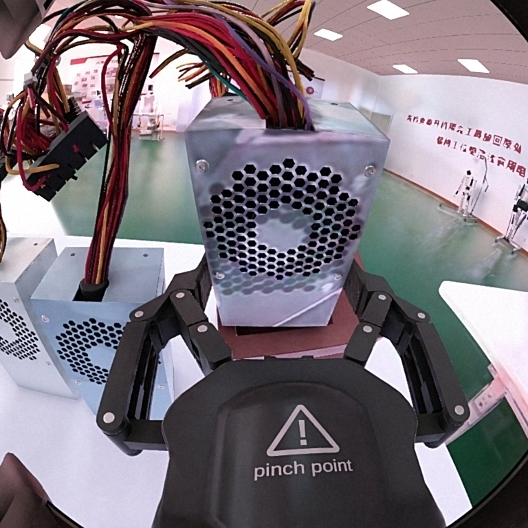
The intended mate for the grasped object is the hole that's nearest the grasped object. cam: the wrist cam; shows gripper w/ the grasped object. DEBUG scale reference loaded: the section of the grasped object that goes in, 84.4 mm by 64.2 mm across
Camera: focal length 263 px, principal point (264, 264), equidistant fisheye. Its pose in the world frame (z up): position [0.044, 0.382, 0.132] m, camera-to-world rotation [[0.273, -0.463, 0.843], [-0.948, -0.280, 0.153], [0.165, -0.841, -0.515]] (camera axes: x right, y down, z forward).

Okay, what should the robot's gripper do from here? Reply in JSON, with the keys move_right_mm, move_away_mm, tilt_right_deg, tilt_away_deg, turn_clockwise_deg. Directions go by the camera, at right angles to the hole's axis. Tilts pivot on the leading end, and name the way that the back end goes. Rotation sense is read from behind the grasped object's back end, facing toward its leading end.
{"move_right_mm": 5.8, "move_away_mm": 3.5, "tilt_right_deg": 2, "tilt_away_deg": -10, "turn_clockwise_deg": -7}
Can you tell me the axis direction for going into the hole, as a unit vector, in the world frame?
[0.47, 0.00, -0.88]
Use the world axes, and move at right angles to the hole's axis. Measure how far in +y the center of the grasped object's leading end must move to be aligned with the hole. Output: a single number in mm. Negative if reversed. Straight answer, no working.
-5.2
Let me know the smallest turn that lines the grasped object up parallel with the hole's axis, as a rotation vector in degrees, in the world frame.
[3, -10, 2]
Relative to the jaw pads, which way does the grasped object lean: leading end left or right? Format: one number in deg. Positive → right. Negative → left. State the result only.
0
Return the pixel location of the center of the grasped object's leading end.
(274, 293)
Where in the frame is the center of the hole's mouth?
(280, 296)
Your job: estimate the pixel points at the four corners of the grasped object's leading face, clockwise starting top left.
(228, 265), (317, 266), (326, 325), (222, 325)
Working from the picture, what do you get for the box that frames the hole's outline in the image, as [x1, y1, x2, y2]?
[230, 261, 333, 335]
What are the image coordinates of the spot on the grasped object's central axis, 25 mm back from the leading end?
(275, 275)
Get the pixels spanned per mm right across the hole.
1.1
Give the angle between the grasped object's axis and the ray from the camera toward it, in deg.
35
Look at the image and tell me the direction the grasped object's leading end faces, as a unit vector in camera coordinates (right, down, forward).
[-0.01, 0.67, 0.75]
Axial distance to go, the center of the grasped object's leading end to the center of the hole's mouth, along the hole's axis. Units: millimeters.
10.4 mm
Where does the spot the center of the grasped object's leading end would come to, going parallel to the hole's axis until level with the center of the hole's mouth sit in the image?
(273, 298)
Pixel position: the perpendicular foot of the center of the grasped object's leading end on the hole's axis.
(281, 291)
